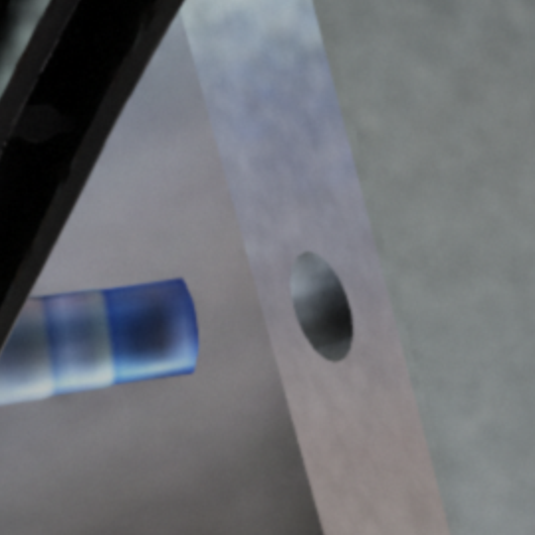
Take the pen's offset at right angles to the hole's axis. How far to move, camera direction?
1.7 mm away from the camera.

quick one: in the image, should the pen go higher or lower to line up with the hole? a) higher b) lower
b

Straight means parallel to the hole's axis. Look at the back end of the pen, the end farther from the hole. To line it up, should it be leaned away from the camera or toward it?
Toward it

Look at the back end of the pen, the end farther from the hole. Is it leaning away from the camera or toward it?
Away

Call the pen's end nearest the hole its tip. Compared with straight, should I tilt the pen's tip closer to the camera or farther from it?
Farther from the camera.

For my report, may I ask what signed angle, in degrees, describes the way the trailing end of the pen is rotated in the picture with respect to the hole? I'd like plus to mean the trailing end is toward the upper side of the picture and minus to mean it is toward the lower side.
+11°
